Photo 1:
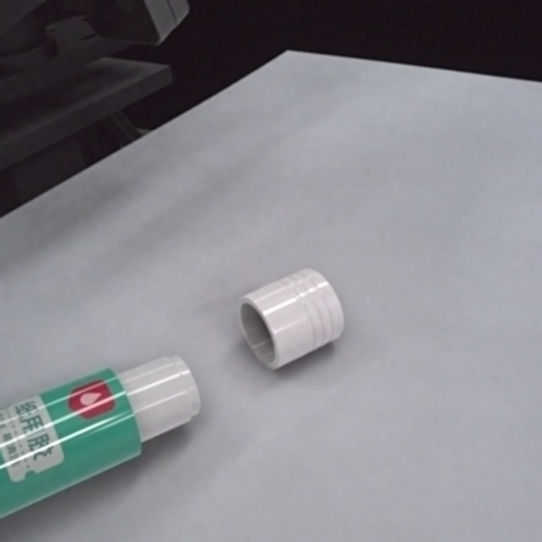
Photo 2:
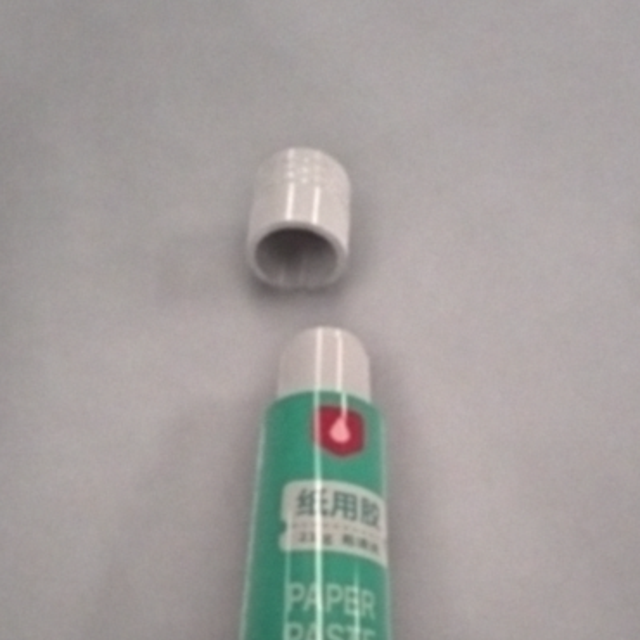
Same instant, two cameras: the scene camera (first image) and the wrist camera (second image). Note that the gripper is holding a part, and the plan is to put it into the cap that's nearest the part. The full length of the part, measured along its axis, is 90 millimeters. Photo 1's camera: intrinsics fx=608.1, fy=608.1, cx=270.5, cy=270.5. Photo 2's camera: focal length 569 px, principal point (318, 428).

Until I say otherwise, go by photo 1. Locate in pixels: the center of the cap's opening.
(257, 333)
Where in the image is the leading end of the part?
(186, 384)
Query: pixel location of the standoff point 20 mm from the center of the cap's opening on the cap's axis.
(201, 359)
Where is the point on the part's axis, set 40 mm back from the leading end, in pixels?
(45, 443)
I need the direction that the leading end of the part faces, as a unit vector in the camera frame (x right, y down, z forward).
[0.83, -0.28, 0.47]
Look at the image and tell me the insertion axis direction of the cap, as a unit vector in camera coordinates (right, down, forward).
[0.84, -0.36, 0.40]
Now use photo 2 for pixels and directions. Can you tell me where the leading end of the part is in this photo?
(325, 353)
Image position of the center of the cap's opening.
(296, 259)
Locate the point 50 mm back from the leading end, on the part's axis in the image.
(317, 572)
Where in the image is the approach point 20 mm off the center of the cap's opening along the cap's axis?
(290, 324)
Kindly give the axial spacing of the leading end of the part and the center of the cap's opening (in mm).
29 mm
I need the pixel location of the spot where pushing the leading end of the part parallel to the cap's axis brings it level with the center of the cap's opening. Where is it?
(330, 254)
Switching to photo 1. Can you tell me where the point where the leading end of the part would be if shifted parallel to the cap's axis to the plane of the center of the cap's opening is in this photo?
(271, 343)
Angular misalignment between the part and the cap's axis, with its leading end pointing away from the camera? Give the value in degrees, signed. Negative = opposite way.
5.1
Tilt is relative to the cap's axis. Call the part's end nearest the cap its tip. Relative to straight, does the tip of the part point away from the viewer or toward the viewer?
away
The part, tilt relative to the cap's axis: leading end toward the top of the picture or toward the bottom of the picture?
Down
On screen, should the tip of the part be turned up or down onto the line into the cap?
up
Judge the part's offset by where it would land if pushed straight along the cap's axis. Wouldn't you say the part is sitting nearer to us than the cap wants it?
Yes
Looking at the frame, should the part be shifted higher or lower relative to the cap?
Higher
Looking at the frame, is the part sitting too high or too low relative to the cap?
Too low
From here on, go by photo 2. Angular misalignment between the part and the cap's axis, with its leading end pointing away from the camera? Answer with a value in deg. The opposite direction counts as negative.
6.1
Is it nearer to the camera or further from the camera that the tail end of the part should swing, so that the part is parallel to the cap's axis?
Further
